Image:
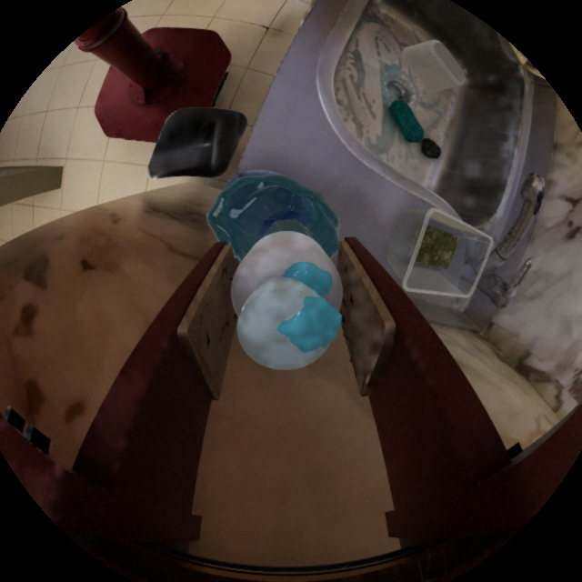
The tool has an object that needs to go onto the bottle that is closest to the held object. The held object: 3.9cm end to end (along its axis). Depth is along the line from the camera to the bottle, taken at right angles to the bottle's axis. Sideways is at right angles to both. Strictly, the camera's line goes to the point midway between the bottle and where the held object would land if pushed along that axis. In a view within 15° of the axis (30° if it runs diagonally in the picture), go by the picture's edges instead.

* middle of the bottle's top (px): [295, 256]
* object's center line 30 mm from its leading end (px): [286, 313]
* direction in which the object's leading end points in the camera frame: [-0.02, -0.36, 0.93]
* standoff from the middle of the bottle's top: 17.6 mm
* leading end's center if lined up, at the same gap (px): [305, 273]
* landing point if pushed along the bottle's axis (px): [279, 257]
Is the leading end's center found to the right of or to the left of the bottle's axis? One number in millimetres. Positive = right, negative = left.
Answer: -6.1
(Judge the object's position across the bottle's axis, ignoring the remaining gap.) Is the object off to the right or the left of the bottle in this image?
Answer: The left
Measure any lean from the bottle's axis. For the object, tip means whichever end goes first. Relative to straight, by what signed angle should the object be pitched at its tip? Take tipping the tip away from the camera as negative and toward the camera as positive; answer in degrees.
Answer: +12°
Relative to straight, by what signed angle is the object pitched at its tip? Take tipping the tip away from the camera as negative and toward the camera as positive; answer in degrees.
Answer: -12°
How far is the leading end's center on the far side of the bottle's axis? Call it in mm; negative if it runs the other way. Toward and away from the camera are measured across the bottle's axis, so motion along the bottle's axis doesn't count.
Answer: -3.0
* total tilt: 13°
